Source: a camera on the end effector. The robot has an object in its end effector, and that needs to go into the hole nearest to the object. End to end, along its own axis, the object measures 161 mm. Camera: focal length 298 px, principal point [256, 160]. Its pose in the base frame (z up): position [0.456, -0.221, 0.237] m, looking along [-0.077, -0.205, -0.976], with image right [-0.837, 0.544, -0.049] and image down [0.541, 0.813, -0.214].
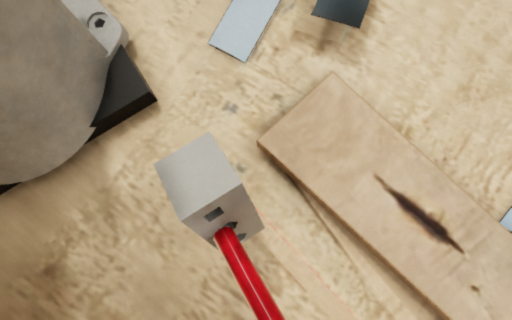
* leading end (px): [221, 231]
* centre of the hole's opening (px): [226, 228]
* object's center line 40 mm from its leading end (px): [268, 316]
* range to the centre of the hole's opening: 14.1 cm
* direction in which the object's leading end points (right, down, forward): [-0.51, -0.71, 0.48]
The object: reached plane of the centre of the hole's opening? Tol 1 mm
yes
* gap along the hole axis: 0 mm
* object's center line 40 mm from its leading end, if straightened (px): [267, 316]
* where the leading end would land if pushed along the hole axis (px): [221, 230]
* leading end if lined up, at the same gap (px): [227, 229]
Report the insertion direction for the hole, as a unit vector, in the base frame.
[0.00, -0.95, -0.30]
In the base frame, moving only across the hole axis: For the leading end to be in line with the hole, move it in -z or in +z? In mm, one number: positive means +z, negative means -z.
-2
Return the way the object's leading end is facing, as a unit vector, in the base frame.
[0.01, -0.96, -0.29]
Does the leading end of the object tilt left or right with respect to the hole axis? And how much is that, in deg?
0°
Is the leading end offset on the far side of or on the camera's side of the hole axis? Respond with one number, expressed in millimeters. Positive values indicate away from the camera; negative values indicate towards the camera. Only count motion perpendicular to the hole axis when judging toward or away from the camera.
-2
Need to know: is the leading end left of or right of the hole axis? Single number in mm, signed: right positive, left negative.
-3
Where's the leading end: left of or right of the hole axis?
left
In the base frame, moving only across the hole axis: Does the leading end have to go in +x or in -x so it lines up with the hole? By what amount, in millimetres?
-x, 2 mm
